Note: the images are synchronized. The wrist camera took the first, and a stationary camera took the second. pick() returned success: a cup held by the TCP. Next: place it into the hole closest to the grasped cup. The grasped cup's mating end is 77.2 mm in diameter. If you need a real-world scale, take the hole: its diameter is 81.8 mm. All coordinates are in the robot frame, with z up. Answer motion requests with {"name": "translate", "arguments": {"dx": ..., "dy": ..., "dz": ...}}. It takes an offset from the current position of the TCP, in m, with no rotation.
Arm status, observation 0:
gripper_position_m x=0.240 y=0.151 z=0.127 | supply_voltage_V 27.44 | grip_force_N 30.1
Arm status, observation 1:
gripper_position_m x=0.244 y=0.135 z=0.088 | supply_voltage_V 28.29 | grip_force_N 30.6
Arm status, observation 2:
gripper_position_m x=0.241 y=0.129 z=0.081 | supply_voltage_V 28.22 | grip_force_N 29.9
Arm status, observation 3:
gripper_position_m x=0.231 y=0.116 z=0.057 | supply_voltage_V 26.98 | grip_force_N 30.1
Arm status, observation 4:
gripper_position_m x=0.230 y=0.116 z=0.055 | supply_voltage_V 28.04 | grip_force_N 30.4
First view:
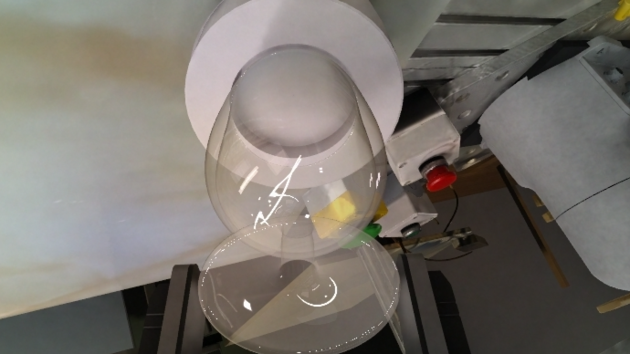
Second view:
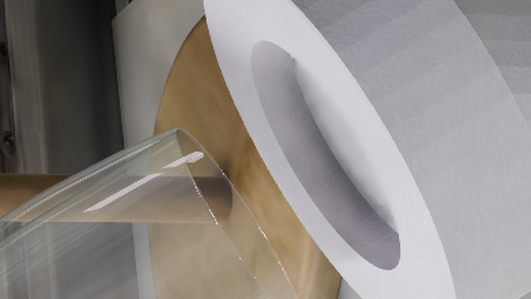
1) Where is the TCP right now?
x=0.230 y=0.116 z=0.055
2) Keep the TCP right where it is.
{"name": "translate", "arguments": {"dx": 0.000, "dy": 0.000, "dz": 0.000}}
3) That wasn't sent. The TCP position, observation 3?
x=0.231 y=0.116 z=0.057
